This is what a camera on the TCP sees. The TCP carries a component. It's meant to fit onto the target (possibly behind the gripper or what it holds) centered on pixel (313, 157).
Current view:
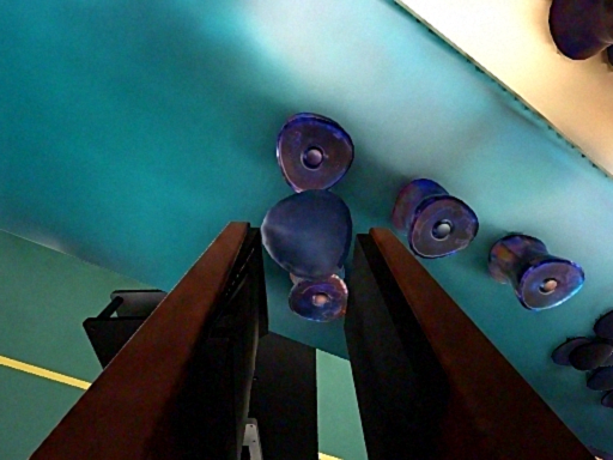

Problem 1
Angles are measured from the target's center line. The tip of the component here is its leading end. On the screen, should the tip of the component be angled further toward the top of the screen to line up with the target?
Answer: Yes
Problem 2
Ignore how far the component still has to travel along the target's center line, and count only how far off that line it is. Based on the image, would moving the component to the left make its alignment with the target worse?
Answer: Yes
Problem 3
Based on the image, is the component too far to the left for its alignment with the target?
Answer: Yes
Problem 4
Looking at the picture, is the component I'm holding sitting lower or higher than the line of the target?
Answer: lower
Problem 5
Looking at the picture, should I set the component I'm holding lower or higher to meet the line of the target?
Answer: higher
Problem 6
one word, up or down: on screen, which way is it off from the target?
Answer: down
